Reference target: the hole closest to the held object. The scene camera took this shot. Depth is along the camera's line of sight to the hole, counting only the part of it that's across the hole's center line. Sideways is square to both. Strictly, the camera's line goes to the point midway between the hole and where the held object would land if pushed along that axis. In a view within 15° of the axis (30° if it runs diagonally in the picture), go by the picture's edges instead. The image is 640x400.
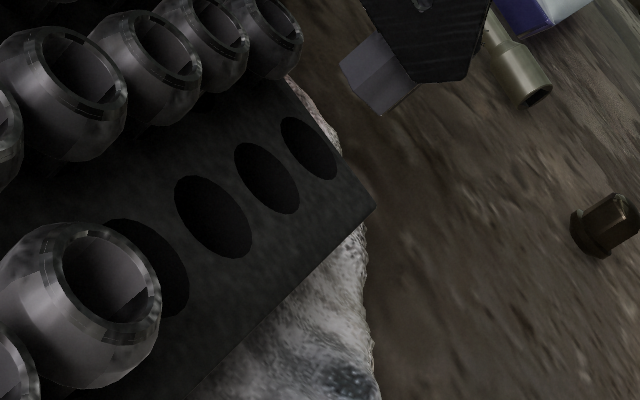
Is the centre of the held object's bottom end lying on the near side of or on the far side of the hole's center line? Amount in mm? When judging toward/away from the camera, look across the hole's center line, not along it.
3.1 mm to the far side

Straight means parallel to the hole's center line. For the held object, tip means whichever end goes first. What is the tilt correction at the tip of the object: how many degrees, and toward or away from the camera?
5° away from the camera

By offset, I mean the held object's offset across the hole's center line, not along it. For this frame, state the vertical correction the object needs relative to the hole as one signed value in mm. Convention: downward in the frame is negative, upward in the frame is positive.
-2.3 mm

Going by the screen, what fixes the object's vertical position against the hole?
Bring it lower
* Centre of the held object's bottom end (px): (363, 89)
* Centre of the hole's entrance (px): (309, 148)
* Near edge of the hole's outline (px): (295, 159)
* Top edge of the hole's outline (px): (283, 118)
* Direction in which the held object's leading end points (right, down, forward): [-0.71, 0.58, 0.39]
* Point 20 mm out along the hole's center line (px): (370, 96)

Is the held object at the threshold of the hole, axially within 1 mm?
No
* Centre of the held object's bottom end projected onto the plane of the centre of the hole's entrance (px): (307, 137)
